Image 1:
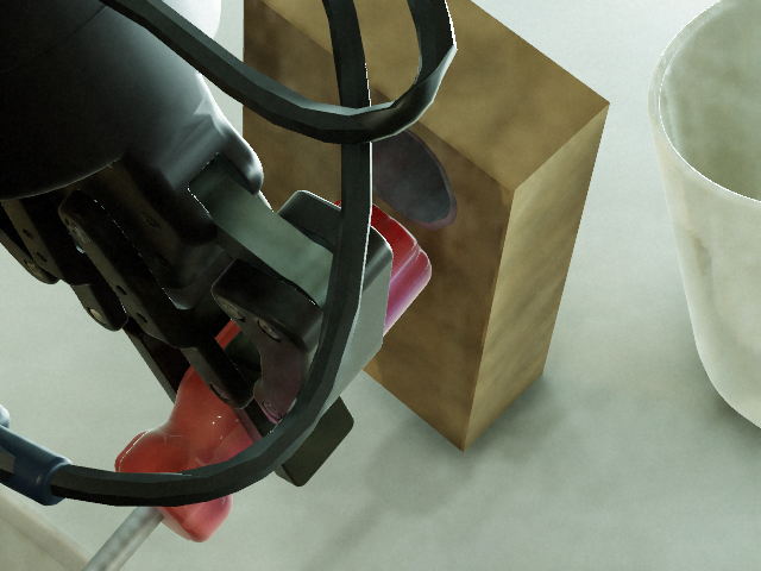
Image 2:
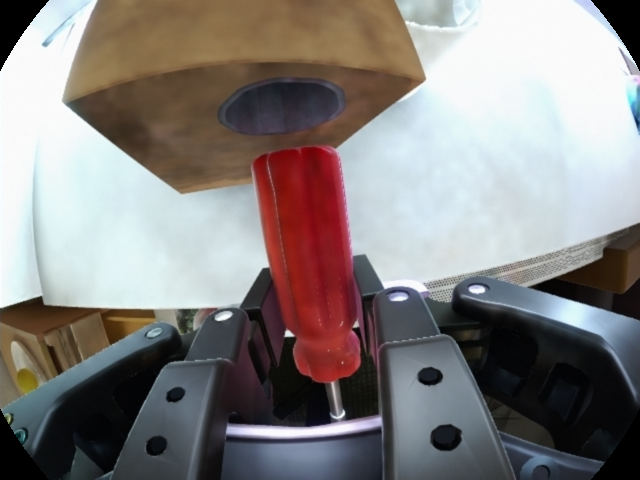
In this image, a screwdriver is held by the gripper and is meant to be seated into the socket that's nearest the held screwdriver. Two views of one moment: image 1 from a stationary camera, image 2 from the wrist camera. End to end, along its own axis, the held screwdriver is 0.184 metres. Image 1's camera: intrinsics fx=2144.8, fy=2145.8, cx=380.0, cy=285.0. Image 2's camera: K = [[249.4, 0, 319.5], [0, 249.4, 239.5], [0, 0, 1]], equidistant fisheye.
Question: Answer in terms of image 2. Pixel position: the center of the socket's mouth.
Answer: (282, 111)
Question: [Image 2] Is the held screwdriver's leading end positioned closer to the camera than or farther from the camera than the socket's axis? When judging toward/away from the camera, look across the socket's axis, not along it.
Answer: farther
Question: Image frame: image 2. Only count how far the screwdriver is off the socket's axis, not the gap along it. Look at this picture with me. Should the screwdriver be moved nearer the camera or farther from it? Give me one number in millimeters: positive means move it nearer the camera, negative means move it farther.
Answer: +14 mm
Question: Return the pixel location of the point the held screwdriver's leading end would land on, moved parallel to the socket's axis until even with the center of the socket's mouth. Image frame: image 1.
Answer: (411, 212)
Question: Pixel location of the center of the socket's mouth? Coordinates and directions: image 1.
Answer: (398, 168)
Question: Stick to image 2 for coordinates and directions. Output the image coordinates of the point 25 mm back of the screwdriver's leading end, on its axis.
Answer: (304, 223)
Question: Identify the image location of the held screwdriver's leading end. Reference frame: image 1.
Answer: (390, 231)
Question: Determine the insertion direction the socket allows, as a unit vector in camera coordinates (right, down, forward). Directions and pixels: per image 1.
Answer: [0.67, -0.61, 0.42]
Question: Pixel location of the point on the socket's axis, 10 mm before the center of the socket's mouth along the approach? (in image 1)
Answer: (370, 193)
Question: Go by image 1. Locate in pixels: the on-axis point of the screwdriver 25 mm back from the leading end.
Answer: (324, 307)
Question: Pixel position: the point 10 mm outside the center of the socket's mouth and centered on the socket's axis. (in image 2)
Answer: (286, 144)
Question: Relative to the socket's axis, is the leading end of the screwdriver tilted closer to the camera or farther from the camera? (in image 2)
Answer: closer
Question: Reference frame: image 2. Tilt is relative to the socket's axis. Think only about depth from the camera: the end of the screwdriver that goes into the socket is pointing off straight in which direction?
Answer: Toward the camera
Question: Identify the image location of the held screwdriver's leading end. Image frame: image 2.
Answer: (293, 150)
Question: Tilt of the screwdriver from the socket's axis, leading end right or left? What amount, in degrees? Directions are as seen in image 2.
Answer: 1 deg left
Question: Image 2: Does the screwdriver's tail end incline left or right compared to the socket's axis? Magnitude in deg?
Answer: 1 deg right
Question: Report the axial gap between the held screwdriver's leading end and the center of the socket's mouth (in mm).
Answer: 8
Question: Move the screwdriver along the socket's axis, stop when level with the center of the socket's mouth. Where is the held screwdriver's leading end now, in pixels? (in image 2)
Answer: (291, 129)
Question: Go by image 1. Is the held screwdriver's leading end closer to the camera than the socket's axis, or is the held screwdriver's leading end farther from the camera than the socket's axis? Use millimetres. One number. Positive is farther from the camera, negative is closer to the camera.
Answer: 10
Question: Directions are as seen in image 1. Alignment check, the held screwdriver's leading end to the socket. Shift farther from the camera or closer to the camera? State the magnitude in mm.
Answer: 10 mm closer
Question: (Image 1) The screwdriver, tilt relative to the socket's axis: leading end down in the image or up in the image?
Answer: up
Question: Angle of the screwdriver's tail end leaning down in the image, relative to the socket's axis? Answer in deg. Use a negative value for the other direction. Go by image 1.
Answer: 7
